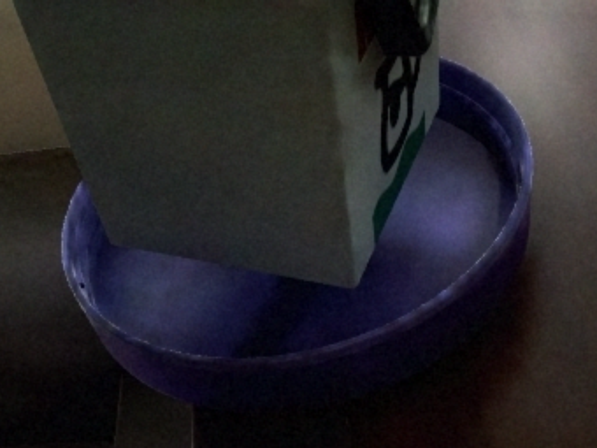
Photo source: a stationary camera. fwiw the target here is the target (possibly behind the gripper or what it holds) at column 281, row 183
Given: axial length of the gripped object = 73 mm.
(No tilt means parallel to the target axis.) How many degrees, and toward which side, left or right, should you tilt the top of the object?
3 degrees, left
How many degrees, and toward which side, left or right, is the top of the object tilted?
3 degrees, right
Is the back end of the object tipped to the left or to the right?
right
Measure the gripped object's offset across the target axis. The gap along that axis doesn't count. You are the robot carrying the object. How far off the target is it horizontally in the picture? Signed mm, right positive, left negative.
-1 mm
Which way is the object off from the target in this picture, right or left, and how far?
Left, 1 mm
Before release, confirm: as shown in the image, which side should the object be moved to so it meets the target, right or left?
Right
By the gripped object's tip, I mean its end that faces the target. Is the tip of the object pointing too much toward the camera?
No
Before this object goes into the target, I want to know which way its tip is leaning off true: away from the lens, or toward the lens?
Away from the lens
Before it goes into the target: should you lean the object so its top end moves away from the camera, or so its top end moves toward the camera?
away
